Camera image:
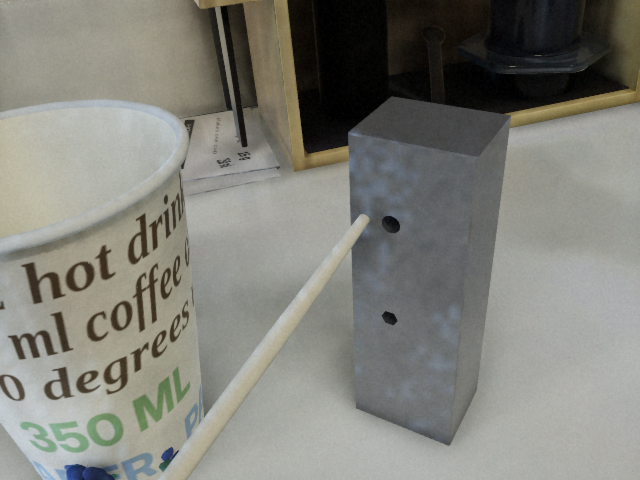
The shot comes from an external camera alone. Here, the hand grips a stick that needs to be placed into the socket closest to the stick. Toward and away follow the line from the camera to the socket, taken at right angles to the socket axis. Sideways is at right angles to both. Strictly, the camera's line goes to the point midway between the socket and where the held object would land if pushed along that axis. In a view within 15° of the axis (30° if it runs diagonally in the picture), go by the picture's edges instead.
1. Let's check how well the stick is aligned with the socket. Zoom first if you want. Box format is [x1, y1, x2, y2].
[320, 180, 440, 300]
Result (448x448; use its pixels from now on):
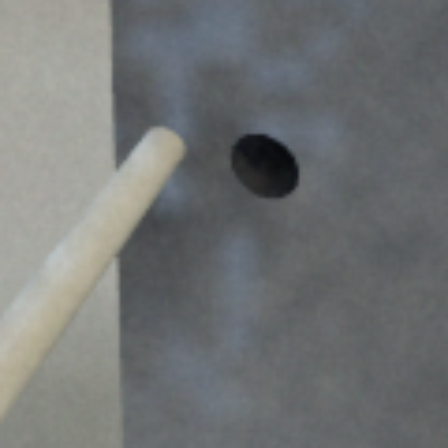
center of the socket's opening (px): (264, 166)
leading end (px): (169, 140)
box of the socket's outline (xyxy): [230, 133, 298, 198]
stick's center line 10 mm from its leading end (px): (103, 229)
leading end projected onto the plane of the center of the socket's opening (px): (185, 122)
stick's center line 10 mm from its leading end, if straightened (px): (107, 205)
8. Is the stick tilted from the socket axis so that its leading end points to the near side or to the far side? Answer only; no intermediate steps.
near side
